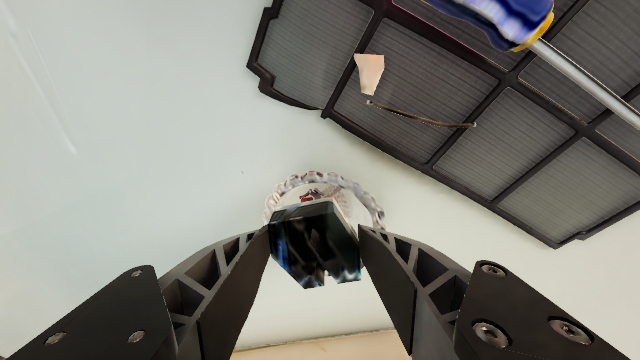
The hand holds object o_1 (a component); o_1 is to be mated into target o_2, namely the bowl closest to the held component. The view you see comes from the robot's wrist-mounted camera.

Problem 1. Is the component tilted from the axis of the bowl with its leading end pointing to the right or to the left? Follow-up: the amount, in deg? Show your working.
Leading end at (317, 235)
10 mm back along its center line: (317, 246)
If it were straight, that would be at (314, 247)
The difference has a component of 3.1 px to the right
At about 1.8 px/mm, that's 3.1 / 1.8 = 1.7 mm
Its back end leans asin(1.7 / 10) = 10° that way, so its leading end points to the left
Answer: left, 10°
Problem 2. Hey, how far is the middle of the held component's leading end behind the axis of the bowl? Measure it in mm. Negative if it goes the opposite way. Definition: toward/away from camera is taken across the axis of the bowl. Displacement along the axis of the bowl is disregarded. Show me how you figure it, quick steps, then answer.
Leading end at (317, 235), bowl at (321, 231)
Gap along the axis ≈ 19.6 mm
Pushed straight in, it lands at (322, 216)
Its miss has a component of 15.2 px toward the viewer
Scale that way ≈ 1.14 px/mm
Offset = 15.2 / 1.14 = 13.3 mm
Answer: -13.3
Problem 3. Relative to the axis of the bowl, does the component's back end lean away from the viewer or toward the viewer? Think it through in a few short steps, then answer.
Leading end at (317, 235)
10 mm back along its center line: (317, 246)
If it were straight, that would be at (314, 247)
The difference has a component of 1.4 px toward the viewer
At about 1.34 px/mm, that's 1.4 / 1.34 = 1.0 mm
Its back end leans asin(1.0 / 10) = 6° that way, so its leading end points away from the viewer
Answer: toward
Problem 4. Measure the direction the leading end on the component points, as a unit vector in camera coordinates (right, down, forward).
[-0.03, -0.38, 0.92]
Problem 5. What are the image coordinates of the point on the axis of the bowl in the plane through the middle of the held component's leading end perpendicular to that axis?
(316, 252)
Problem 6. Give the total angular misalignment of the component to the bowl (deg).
12°
